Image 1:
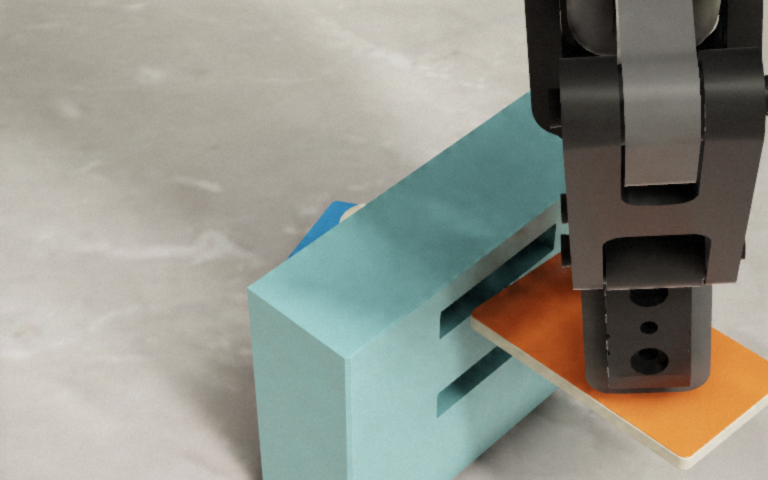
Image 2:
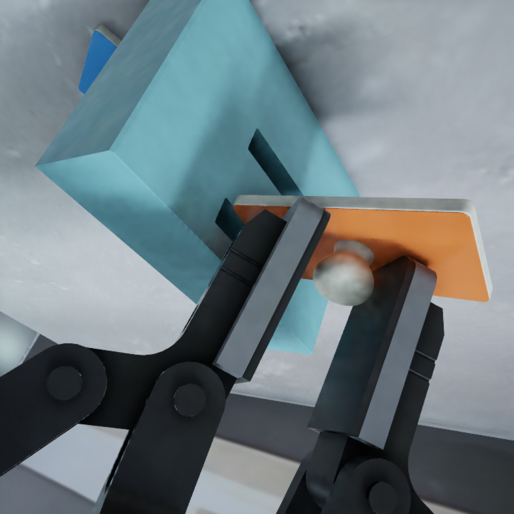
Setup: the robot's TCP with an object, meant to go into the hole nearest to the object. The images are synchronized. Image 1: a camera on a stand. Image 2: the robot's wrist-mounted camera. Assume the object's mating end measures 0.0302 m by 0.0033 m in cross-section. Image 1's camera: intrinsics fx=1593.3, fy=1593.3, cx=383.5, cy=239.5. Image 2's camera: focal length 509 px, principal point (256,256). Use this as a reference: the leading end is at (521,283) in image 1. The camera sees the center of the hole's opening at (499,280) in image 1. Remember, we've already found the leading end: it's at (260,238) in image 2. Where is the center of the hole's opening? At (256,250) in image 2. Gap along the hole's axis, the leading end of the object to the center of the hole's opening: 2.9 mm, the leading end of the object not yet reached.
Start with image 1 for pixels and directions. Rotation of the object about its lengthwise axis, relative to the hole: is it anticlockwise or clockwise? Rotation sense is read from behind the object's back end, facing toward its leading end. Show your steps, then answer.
Across its leading end, its midline runs from (467,319) to (572,248)
Matched to the hole, that would run from (467,321) to (573,246)
So it's rolled about 2° clockwise
=> Clockwise
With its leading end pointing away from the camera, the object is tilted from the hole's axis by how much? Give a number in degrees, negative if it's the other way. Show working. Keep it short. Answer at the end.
If it were straight, the object would be seen about 65° from end-on
It's seen about 59° from end-on
Its back end leans 65 - 59 = 6° nearer to the camera, so its leading end points further from the camera
=> +6
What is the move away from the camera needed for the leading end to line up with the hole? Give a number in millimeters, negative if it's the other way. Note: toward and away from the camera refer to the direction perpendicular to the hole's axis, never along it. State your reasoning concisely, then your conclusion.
Image 1: leading end at (521,283), hole at (499,280)
Image 2: leading end at (260,238), hole at (256,250)
Let g be the gap along the axis, d the offset away from image 1's camera, and s the offset downward in image 1
s ≈ -1.9 mm
In image 1 it looks 4.0 mm out along the axis: 0.9 g + 0.43 d = 4.0
In image 2 it looks -3.0 mm across the axis (down is positive): -1.0 d - 0.06 s = -3.0
Solving: g = 3.0 mm, d = 3.1 mm
=> -3.1
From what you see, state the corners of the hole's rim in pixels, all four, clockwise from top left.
(440,312), (556,222), (553,249), (439,339)
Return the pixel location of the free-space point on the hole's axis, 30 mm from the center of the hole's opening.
(620,359)
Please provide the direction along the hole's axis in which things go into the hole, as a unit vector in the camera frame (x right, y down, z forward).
[-0.72, -0.48, 0.50]
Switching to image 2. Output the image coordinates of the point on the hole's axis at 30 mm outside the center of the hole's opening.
(362,247)
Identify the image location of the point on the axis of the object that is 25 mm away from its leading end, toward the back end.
(350,245)
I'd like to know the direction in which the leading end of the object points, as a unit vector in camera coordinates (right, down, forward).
[-0.81, -0.09, 0.58]
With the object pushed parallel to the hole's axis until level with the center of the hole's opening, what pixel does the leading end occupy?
(251,238)
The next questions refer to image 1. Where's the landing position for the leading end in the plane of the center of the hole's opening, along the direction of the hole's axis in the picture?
(509,275)
